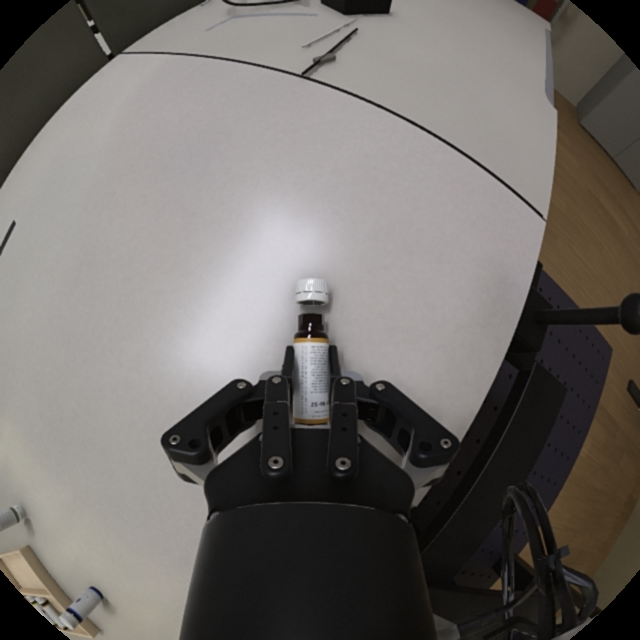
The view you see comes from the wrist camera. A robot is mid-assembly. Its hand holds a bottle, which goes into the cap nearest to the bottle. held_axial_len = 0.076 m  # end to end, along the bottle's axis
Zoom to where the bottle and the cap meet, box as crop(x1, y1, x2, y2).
crop(220, 250, 390, 420)
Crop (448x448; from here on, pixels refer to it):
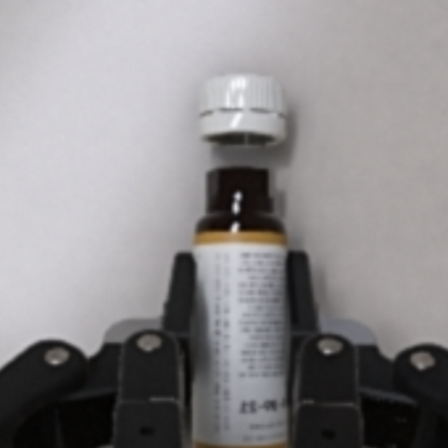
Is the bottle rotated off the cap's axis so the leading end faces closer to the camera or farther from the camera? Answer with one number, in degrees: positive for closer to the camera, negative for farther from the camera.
-2
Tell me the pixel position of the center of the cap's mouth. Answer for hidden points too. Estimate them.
(242, 139)
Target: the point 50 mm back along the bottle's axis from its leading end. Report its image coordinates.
(240, 367)
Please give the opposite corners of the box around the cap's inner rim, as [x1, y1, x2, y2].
[206, 132, 277, 145]
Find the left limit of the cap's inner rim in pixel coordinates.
(206, 138)
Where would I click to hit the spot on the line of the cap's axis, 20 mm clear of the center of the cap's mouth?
(240, 215)
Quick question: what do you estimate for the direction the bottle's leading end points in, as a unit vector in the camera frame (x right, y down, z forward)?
[0.00, -0.99, 0.17]
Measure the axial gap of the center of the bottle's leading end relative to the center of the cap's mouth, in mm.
8.9 mm
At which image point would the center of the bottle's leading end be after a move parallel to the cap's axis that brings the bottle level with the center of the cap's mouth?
(241, 139)
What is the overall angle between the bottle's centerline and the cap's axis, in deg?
2°
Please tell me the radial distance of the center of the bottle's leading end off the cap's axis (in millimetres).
0.3 mm
